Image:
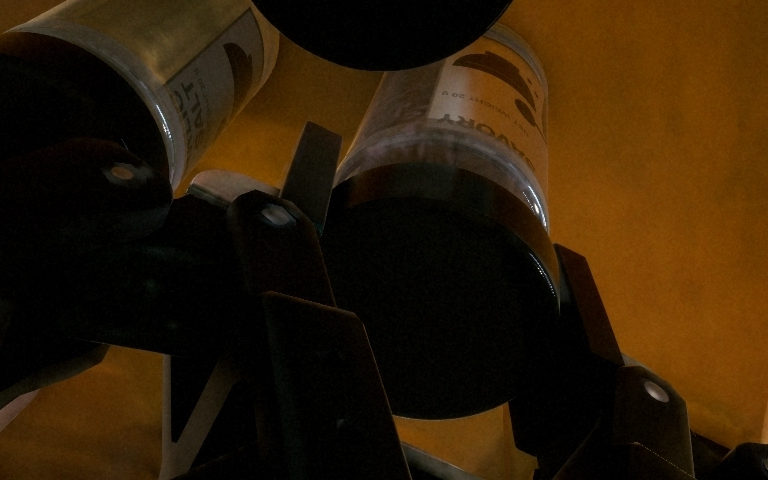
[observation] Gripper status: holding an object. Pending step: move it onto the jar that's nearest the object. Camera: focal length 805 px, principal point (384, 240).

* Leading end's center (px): (424, 277)
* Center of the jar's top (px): (430, 241)
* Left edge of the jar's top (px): (318, 215)
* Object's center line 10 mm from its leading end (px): (417, 314)
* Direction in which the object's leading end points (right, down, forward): [0.16, -0.55, 0.82]
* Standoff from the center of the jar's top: 14.9 mm
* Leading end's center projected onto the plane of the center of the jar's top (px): (434, 233)
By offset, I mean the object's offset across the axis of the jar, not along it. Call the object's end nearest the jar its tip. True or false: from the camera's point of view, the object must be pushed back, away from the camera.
True
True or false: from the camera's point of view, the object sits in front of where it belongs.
True
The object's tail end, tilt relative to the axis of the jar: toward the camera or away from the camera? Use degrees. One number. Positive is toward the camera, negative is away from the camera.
-1.8
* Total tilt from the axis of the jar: 2.0°
